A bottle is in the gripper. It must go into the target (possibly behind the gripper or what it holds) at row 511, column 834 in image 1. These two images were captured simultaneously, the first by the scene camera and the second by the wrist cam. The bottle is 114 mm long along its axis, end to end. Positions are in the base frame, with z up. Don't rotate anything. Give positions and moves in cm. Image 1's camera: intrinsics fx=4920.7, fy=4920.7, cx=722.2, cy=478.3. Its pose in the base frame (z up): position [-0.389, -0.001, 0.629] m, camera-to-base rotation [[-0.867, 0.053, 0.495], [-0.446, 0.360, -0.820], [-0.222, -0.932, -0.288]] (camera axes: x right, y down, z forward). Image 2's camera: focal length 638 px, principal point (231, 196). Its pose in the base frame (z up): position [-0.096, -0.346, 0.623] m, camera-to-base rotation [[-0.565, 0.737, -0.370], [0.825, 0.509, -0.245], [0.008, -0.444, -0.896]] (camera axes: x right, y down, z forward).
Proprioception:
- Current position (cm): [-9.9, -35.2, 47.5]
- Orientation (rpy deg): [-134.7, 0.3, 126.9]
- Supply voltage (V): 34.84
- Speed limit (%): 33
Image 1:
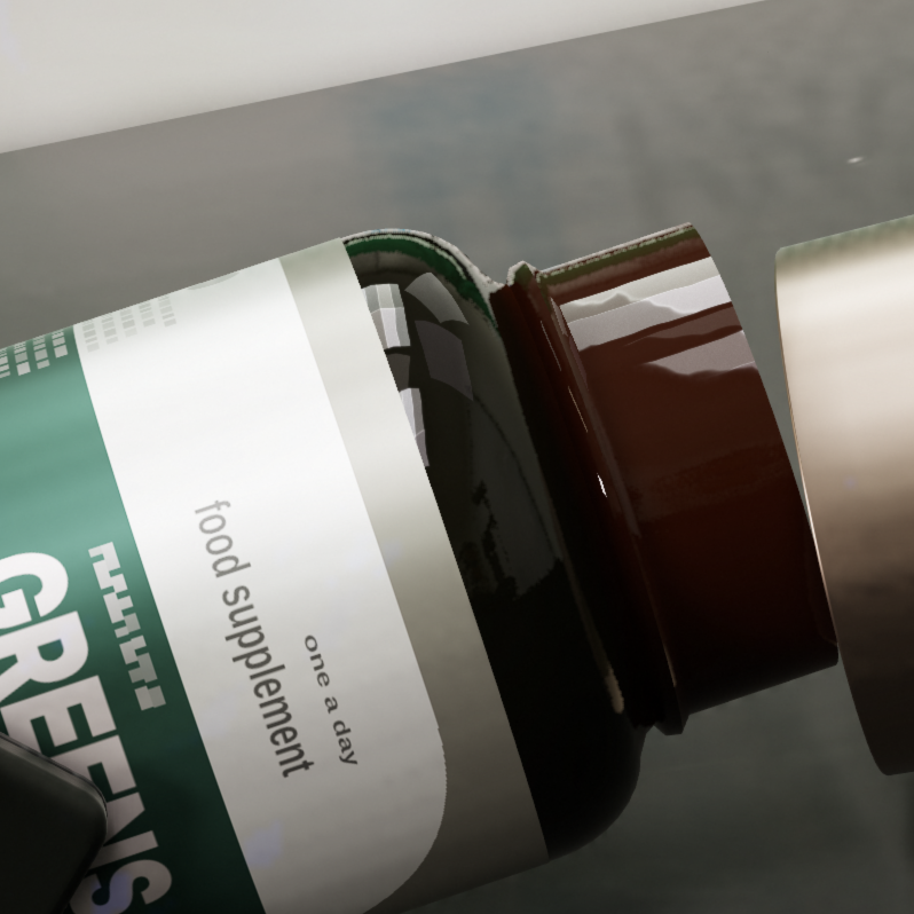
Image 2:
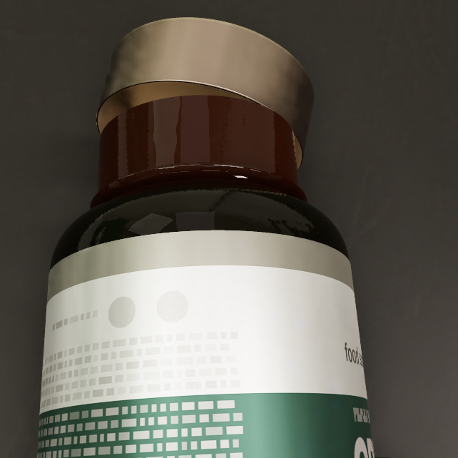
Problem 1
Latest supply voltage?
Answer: 34.84 V
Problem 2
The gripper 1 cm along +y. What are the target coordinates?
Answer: [-9.9, -34.2, 47.5]
